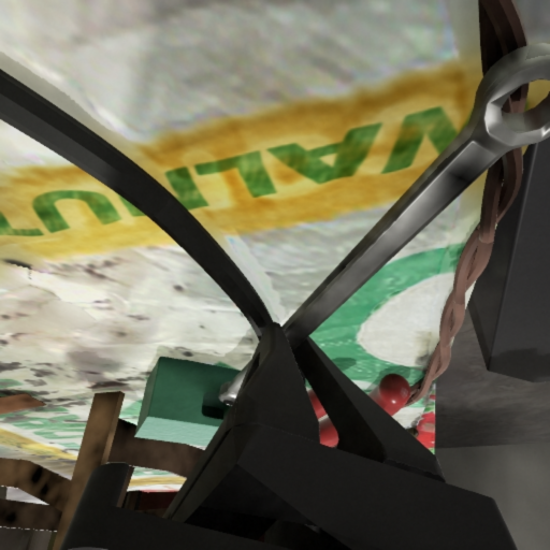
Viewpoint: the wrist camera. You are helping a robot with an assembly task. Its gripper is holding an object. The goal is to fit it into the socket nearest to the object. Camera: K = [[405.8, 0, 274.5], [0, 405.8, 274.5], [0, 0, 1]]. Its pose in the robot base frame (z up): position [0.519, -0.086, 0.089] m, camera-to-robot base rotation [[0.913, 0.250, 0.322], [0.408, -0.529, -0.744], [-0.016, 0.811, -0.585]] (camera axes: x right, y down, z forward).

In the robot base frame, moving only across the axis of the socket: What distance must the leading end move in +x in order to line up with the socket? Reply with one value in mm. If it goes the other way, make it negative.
-3
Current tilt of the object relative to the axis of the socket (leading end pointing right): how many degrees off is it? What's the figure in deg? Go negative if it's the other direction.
0
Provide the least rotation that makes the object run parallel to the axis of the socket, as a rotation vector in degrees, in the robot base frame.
[1, 0, 0]
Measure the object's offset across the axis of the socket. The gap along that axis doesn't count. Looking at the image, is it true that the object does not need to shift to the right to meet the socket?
Yes
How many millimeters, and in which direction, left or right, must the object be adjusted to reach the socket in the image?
3 mm, left
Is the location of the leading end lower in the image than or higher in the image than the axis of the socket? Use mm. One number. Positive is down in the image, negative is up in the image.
-4
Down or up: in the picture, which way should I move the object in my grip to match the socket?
down
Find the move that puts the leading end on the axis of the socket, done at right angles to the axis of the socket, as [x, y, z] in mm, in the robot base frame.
[-3.4, 0.0, 3.7]
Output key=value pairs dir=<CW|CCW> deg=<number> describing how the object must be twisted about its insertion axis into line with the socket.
dir=CCW deg=10
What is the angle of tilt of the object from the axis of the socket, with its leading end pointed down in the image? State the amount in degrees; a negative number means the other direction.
+1
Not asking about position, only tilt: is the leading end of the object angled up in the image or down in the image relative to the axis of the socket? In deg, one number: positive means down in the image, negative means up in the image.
+1
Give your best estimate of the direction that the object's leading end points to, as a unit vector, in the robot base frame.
[0.00, -1.00, 0.02]
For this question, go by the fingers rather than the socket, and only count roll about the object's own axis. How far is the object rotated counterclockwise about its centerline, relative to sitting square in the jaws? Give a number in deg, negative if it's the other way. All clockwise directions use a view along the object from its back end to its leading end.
-1
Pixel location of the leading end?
[228, 398]
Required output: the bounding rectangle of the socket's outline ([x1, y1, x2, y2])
[200, 390, 238, 421]
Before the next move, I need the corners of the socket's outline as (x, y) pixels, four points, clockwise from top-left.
[204, 390], [238, 396], [236, 421], [200, 416]
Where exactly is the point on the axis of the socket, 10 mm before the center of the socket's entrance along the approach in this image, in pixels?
[226, 400]
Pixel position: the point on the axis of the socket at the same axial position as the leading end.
[221, 404]
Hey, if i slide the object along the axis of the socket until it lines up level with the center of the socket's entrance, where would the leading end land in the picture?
[226, 400]
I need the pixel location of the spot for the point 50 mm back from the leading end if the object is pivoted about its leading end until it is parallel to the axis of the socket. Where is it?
[264, 364]
